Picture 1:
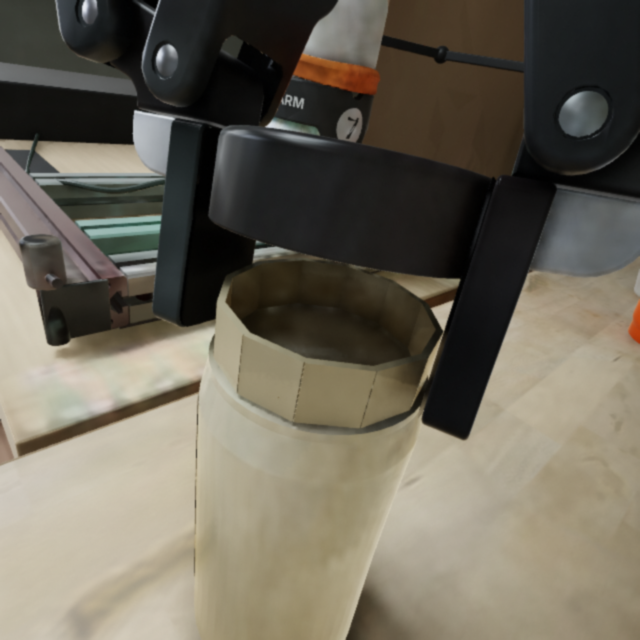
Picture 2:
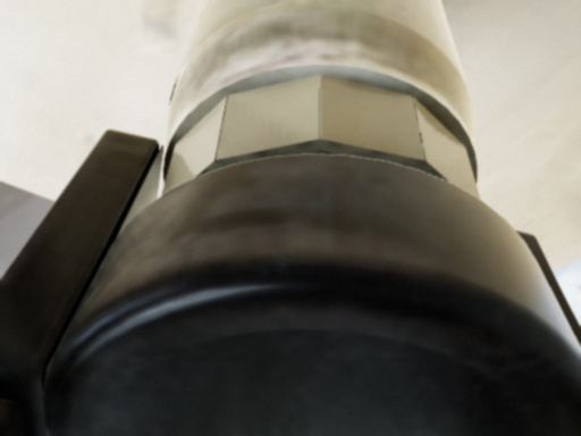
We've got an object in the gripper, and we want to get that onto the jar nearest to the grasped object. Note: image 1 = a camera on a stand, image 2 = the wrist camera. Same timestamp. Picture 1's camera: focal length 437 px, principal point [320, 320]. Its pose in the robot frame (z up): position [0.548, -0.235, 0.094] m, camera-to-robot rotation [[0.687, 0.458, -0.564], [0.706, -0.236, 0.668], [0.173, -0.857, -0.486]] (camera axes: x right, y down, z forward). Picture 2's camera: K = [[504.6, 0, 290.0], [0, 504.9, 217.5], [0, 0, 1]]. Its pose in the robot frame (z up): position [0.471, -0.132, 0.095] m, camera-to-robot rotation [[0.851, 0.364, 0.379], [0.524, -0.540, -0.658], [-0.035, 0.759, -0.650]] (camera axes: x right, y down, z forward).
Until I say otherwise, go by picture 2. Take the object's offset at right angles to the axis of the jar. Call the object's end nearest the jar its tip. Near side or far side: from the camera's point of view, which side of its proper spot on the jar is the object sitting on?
Near side

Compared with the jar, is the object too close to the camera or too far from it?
Too close

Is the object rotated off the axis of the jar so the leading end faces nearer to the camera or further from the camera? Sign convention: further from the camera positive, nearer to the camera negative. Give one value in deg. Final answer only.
13

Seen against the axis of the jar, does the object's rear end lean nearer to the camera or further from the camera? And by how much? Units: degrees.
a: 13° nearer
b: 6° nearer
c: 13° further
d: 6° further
a

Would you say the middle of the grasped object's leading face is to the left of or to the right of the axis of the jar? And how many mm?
0.1 mm left

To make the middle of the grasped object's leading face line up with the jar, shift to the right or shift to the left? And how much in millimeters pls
0.1 mm right
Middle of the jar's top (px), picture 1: [331, 302]
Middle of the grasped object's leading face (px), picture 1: [343, 244]
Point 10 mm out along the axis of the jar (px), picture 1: [341, 254]
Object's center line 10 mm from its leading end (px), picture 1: [356, 188]
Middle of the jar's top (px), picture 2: [316, 266]
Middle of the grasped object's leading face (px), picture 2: [315, 337]
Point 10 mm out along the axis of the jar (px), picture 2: [316, 336]
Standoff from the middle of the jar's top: 11.2 mm
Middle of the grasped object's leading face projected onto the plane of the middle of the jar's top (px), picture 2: [315, 256]
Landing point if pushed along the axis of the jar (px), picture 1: [332, 298]
